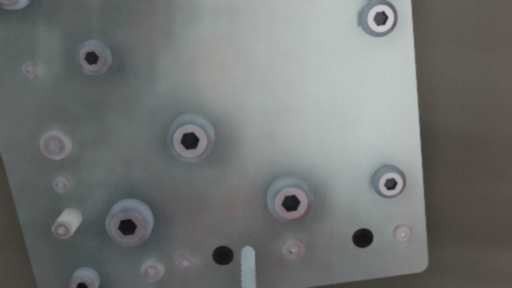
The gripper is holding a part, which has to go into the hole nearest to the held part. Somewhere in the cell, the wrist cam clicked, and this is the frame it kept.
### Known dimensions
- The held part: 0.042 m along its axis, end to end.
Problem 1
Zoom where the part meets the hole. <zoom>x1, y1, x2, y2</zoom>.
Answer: <zoom>150, 118, 320, 288</zoom>
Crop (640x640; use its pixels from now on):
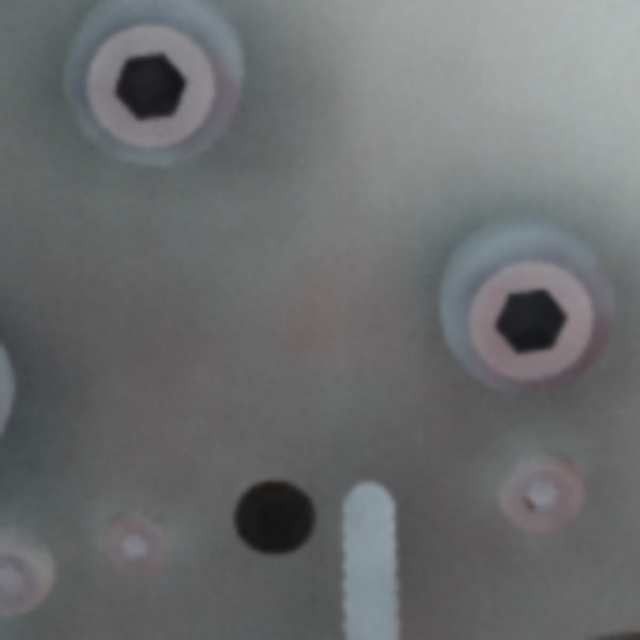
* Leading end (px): [368, 499]
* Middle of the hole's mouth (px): [274, 517]
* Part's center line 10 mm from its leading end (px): [371, 602]
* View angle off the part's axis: 37.0°
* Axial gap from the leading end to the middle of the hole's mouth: 22.9 mm
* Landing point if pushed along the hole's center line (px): [362, 365]

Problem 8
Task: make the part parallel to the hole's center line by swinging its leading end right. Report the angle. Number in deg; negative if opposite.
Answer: 0.2

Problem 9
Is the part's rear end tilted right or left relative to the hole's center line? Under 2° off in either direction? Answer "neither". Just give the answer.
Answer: neither

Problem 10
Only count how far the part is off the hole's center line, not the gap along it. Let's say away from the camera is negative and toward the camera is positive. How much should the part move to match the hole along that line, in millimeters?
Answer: -12.5 mm

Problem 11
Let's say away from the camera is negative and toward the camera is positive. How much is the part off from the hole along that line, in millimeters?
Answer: +12.5 mm

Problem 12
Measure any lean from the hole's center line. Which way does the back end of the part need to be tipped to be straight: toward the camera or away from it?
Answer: The back end needs to be tipped toward the camera.

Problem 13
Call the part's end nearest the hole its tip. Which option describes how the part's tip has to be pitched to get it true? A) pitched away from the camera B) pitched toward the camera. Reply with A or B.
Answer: A

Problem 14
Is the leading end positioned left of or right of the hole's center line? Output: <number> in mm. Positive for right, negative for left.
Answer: 6.5

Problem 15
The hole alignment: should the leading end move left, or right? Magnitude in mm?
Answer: Left, 6.5 mm
